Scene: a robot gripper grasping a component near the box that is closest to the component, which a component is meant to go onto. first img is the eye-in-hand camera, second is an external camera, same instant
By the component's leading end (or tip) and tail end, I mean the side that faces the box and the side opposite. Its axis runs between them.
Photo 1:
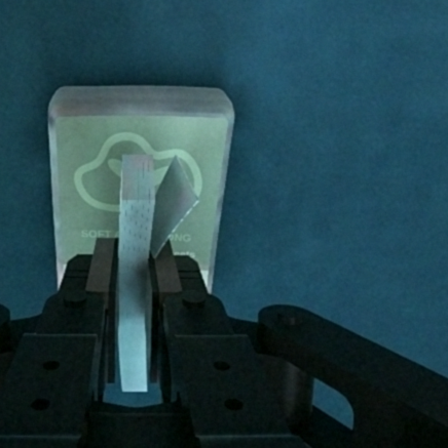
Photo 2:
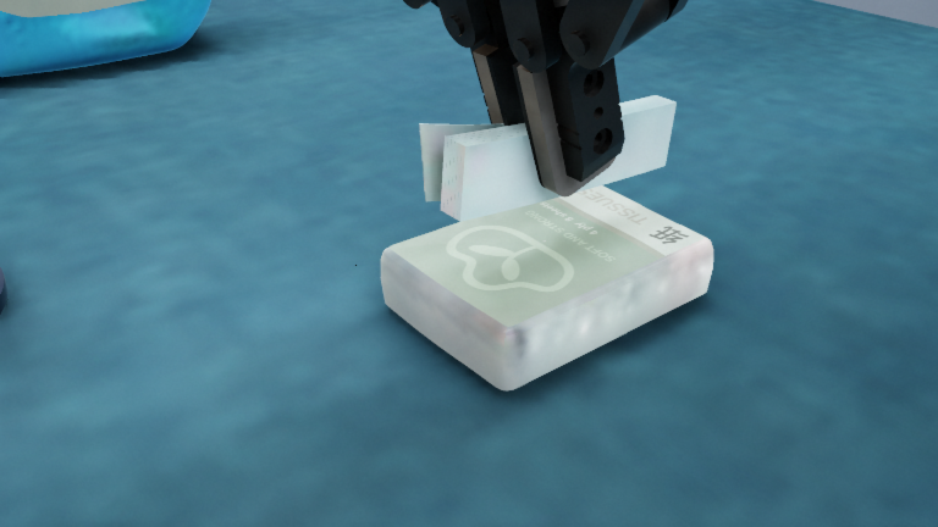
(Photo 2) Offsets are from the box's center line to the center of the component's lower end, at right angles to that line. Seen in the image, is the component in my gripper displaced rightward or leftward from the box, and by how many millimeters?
Rightward, 1 mm
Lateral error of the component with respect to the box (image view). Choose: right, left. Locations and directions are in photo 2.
Right
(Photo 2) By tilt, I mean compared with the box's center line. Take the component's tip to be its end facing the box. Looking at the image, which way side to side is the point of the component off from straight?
Left
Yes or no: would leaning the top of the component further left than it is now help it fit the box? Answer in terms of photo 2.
yes
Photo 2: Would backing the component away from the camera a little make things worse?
Yes
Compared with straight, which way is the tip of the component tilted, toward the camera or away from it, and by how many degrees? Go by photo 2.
Toward the camera, 4°
